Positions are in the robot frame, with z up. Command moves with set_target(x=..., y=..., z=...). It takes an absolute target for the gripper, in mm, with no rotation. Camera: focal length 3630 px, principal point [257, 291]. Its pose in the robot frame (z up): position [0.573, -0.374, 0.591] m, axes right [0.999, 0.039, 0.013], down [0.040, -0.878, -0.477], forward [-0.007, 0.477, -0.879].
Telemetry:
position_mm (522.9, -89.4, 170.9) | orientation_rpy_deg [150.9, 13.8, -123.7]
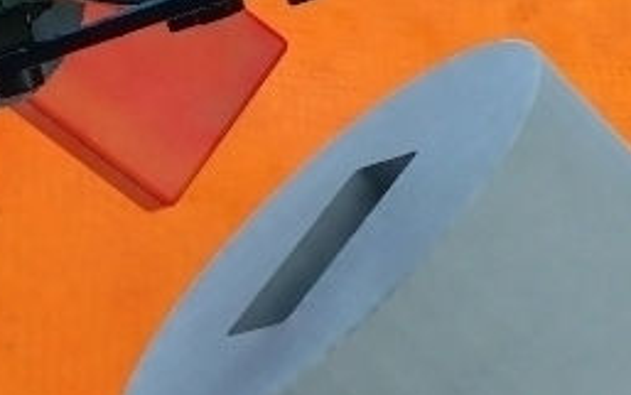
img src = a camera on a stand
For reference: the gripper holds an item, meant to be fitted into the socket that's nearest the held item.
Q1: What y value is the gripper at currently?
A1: -89.4
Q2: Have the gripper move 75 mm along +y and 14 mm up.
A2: set_target(x=522.9, y=-14.4, z=184.9)
